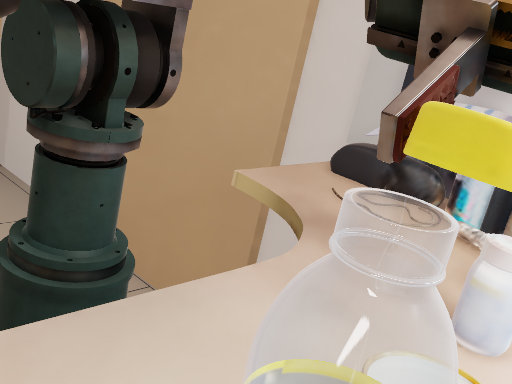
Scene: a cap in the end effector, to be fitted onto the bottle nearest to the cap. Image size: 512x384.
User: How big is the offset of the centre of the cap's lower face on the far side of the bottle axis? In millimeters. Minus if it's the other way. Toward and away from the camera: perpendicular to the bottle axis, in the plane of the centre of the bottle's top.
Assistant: -3.8
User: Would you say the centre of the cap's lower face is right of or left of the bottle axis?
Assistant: Right
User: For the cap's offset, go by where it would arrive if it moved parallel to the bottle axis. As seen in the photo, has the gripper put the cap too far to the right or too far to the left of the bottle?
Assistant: It has put it too far to the right.
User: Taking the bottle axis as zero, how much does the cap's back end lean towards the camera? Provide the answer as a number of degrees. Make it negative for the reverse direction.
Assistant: -11
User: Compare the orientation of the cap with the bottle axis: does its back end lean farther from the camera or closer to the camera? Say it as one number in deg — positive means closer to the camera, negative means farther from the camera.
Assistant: -11
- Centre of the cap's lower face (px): (467, 175)
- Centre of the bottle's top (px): (401, 209)
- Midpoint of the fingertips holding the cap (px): (466, 166)
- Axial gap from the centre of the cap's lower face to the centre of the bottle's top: 17.1 mm
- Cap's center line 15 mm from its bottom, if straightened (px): (484, 127)
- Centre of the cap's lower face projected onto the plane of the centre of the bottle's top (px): (450, 228)
